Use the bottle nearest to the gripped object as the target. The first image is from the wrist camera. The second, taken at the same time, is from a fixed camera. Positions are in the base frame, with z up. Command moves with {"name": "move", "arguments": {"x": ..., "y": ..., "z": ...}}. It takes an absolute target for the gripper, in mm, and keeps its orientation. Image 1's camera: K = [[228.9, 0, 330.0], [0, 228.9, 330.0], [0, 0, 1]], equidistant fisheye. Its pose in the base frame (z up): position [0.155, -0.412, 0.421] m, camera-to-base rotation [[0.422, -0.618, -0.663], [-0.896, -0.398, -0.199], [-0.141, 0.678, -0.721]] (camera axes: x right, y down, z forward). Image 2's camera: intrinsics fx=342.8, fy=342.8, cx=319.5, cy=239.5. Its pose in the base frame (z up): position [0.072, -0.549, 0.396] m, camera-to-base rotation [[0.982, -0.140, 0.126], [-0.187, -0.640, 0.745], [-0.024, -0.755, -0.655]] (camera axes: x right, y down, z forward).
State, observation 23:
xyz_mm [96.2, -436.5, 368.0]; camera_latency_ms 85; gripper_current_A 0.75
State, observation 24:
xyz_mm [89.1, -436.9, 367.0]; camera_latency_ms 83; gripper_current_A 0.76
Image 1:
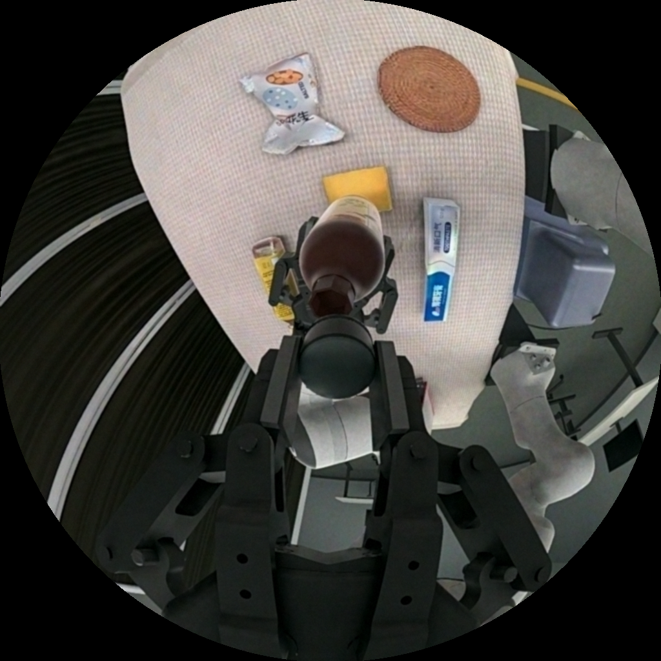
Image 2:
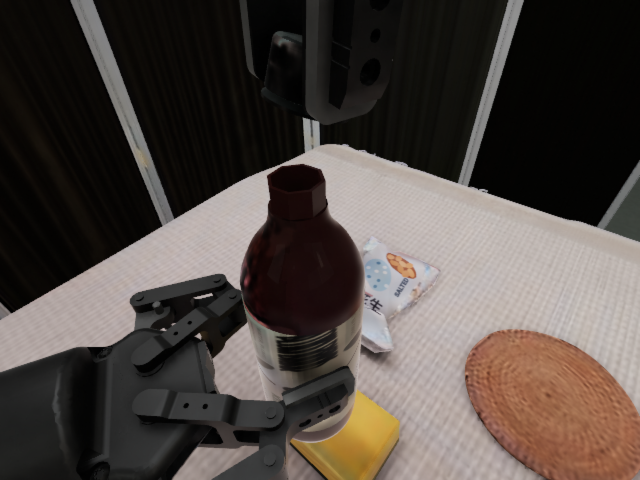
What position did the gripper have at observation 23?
[96.2, -436.5, 368.0]
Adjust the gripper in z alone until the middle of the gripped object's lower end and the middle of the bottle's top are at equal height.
{"name": "move", "arguments": {"x": 89.1, "y": -436.9, "z": 337.2}}
